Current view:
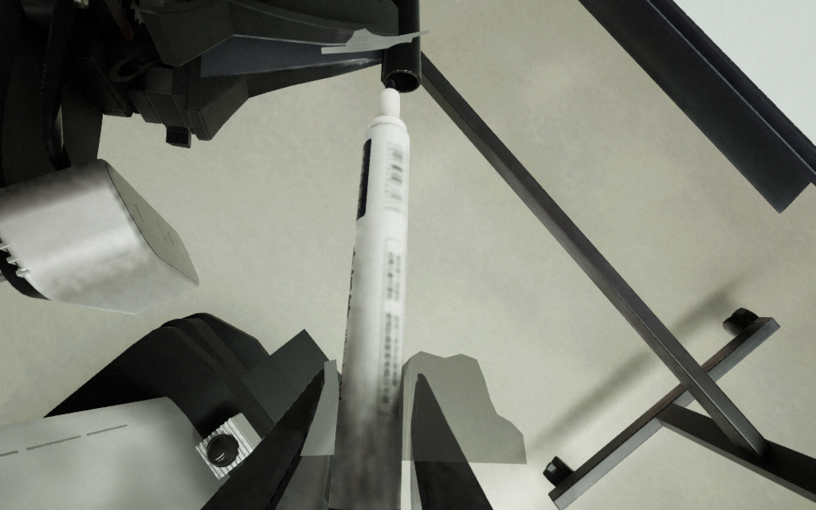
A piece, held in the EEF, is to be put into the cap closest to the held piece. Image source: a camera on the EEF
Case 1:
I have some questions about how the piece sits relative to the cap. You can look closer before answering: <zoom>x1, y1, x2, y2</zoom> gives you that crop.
<zoom>320, 10, 450, 140</zoom>
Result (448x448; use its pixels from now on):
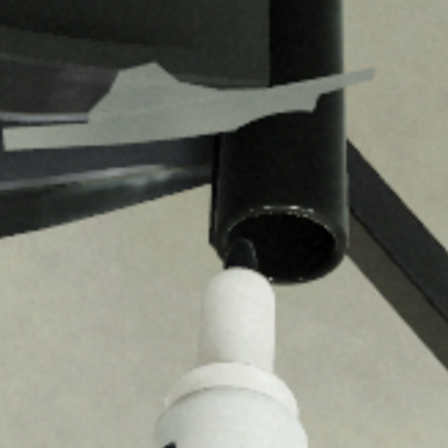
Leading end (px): (241, 242)
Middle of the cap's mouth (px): (280, 248)
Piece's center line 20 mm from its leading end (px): (233, 388)
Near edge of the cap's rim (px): (282, 214)
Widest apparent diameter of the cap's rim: 110 px
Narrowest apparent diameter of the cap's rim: 65 px
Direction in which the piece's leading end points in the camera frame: [0.02, -0.90, 0.44]
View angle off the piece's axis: 41.3°
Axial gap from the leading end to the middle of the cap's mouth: 2 mm
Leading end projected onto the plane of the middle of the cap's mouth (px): (242, 221)

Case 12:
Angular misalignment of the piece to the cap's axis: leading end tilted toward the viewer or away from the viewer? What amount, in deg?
Away, 15.4°

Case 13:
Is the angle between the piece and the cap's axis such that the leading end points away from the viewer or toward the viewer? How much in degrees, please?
Away, 15.4°

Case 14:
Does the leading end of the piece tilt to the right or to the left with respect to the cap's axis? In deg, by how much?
Right, 0.8°

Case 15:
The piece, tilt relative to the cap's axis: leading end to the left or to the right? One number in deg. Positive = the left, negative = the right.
-0.8

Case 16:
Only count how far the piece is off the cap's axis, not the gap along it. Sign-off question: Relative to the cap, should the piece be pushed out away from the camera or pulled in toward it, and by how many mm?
Out away from the camera, 4 mm

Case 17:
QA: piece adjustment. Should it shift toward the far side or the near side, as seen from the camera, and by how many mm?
Far side, 4 mm
